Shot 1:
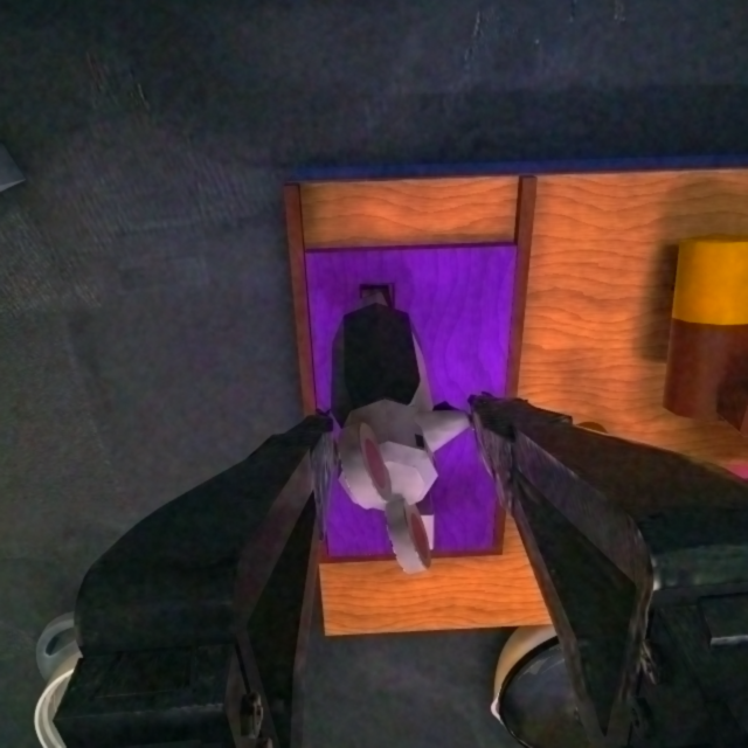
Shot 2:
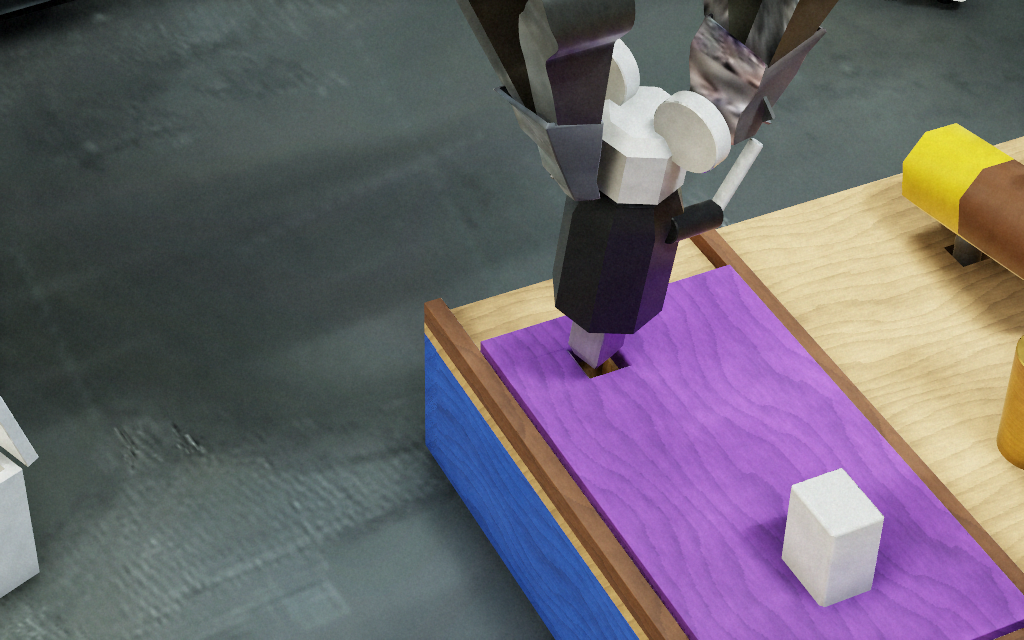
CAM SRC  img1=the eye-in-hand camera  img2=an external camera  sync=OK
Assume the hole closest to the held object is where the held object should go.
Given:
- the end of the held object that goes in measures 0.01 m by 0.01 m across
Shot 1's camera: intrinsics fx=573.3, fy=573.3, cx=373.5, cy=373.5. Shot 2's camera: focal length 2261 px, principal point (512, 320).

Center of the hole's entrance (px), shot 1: (377, 300)
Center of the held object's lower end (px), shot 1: (373, 302)
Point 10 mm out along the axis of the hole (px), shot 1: (378, 310)
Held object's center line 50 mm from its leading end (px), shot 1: (380, 391)
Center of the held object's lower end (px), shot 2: (593, 354)
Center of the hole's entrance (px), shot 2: (598, 356)
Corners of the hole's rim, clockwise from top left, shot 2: (567, 349), (608, 336), (630, 363), (589, 377)
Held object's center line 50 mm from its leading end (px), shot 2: (622, 220)
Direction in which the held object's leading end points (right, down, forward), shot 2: [-0.11, 0.63, 0.77]
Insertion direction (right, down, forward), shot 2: [-0.02, 0.76, 0.65]
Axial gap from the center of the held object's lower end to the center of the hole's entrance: 2 mm
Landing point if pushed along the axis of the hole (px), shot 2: (593, 358)
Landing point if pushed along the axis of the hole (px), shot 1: (372, 301)
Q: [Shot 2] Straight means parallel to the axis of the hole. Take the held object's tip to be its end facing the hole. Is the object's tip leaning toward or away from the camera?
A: It's leaning away from the camera.
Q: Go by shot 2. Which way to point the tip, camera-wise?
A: Toward the camera.
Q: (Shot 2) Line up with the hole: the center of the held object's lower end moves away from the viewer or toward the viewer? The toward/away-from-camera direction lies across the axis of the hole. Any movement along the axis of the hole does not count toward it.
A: Away
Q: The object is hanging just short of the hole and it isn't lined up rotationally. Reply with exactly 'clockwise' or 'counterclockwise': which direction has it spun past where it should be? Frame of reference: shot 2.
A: counterclockwise
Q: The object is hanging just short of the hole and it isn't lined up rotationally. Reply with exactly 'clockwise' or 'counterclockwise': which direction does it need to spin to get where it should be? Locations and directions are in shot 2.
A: clockwise
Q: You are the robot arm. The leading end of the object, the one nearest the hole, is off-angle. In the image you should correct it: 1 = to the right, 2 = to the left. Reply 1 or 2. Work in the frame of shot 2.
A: 1
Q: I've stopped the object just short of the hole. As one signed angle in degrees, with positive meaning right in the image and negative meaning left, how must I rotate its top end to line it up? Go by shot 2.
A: -6°
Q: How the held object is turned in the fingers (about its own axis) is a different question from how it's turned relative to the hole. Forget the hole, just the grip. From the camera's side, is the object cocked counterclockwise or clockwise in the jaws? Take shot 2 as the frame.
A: counterclockwise
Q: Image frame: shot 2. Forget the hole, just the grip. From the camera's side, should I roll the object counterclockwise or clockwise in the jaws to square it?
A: clockwise
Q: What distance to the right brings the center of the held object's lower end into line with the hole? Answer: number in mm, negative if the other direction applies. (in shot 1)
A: 2
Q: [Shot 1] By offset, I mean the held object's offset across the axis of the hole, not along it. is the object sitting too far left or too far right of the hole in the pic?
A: too far left
